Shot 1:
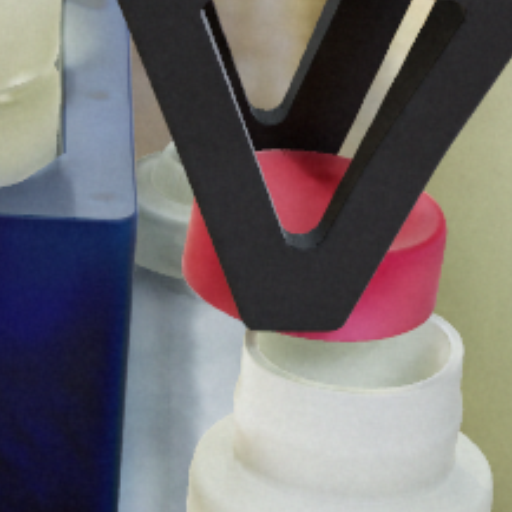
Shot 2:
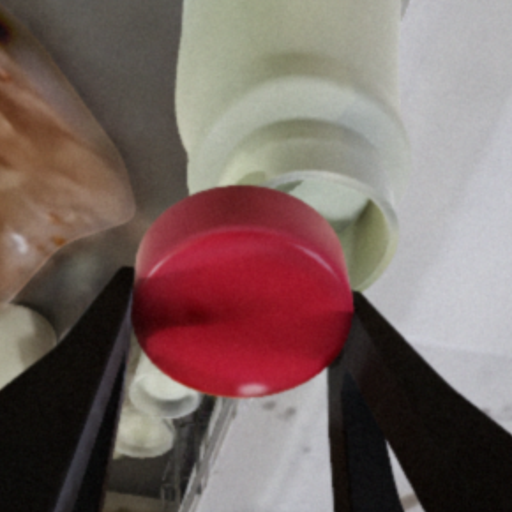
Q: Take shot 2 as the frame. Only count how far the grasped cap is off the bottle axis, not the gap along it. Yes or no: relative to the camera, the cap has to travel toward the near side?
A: Yes
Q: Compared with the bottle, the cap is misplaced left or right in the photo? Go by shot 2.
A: Left
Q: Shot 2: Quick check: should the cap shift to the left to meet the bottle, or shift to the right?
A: It should shift to the right.
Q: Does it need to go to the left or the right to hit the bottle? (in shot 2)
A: right
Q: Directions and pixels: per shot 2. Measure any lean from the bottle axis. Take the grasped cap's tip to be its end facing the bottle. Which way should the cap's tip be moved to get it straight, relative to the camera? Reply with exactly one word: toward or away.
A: toward
